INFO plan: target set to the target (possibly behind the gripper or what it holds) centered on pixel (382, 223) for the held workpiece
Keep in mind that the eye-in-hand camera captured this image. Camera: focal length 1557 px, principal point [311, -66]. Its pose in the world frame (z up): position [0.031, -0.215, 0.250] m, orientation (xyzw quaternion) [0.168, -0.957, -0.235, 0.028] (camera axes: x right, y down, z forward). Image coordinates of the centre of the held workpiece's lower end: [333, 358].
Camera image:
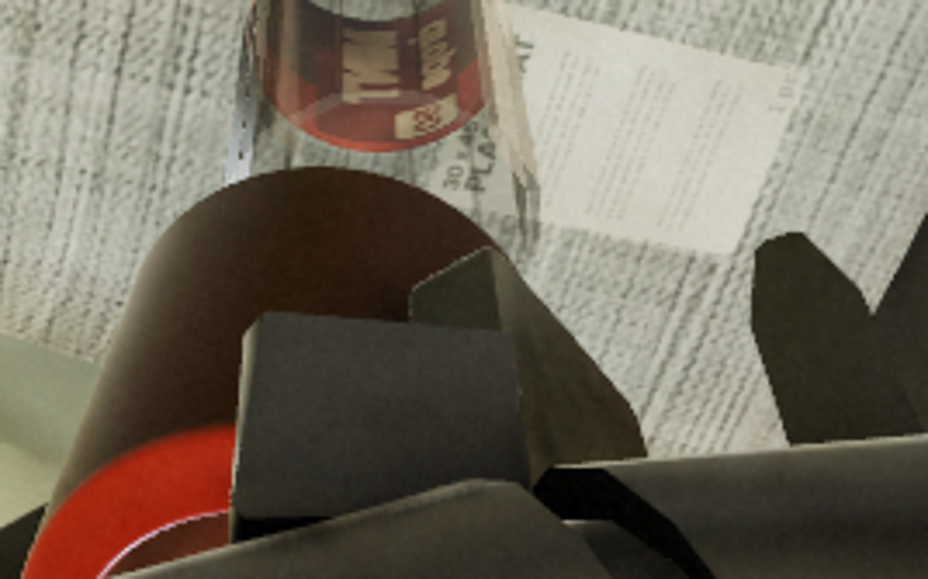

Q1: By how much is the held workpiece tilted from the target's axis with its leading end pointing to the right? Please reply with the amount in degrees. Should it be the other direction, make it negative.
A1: +5
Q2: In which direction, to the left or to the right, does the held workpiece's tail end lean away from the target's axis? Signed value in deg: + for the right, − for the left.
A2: -5
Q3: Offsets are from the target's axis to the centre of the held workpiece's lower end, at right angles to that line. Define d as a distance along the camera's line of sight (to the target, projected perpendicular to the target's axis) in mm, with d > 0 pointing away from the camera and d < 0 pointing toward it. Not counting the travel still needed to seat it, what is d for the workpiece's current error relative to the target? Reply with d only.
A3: -1
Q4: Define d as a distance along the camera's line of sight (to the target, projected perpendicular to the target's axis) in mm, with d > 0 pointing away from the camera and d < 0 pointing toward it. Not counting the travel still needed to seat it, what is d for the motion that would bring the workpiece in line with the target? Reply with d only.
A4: 1
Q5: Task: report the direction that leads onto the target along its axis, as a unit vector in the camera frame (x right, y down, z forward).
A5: [0.03, -0.46, 0.89]
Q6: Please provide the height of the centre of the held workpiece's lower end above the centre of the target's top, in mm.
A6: 21
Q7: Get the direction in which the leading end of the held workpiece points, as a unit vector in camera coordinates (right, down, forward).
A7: [0.12, -0.30, 0.95]
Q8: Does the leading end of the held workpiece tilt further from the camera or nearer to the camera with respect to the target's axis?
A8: Further
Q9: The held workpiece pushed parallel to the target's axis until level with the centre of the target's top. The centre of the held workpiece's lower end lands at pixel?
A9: [336, 215]
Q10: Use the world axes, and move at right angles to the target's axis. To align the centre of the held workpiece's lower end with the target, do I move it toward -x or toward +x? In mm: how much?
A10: 5 mm -x
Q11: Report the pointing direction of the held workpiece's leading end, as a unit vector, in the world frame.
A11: [-0.14, 0.13, -0.98]
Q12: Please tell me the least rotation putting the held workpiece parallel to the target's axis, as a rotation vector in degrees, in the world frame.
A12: [-7, -8, 0]
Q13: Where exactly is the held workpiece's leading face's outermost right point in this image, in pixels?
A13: [549, 370]
